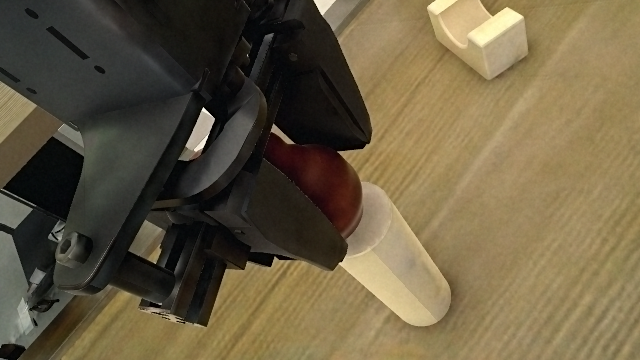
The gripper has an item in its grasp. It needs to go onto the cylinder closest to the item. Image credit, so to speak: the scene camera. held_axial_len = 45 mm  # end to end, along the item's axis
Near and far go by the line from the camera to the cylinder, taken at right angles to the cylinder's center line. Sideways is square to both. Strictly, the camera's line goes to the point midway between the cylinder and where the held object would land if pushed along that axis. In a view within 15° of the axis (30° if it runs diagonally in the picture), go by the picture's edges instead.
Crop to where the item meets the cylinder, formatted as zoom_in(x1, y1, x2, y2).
zoom_in(220, 80, 430, 290)
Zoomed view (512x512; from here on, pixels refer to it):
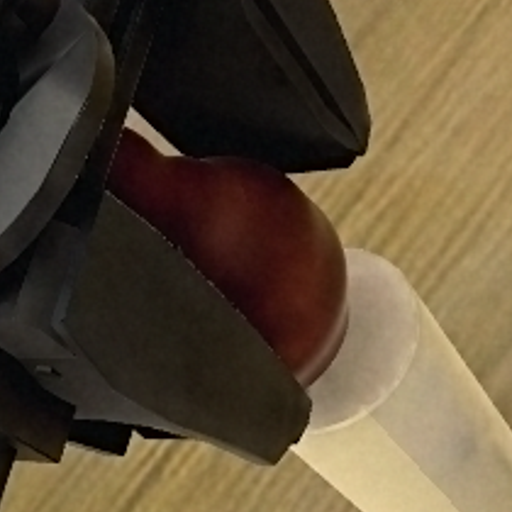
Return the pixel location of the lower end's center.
[268, 326]
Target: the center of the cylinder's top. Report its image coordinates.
[317, 333]
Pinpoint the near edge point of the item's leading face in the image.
[318, 382]
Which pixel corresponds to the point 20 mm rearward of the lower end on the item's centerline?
[199, 255]
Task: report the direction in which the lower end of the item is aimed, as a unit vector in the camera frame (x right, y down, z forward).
[0.46, 0.51, 0.72]
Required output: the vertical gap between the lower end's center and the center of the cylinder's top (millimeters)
3
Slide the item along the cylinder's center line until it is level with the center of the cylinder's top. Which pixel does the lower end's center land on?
[276, 334]
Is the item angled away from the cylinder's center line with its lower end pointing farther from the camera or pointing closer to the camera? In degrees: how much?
0°
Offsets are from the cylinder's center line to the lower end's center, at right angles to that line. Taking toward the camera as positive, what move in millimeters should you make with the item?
5 mm
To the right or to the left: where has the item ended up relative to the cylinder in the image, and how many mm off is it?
To the left, 5 mm
